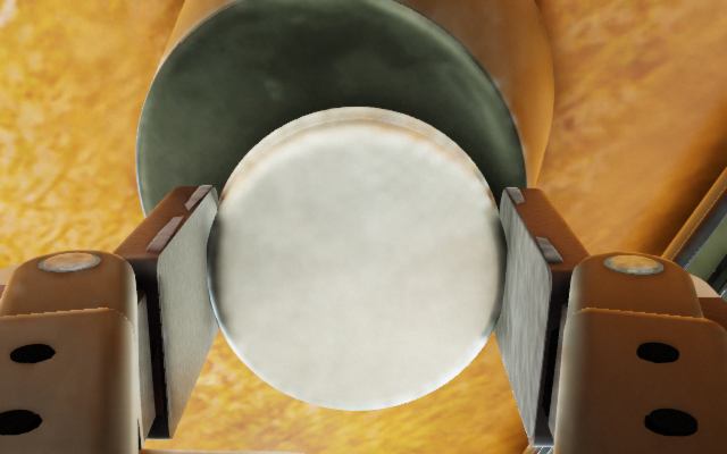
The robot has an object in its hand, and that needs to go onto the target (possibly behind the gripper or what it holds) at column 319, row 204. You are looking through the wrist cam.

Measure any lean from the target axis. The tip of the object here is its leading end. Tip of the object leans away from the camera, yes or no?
Yes
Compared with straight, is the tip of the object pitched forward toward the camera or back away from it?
The tip is pitched back away from the camera.
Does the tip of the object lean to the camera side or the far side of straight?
It leans to the far side, by 19°.
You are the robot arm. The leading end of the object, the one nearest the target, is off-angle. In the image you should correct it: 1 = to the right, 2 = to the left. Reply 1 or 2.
1
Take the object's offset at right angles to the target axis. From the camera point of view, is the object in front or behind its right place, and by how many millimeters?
In front, 2.5 mm
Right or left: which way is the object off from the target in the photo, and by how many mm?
Right, 7.9 mm
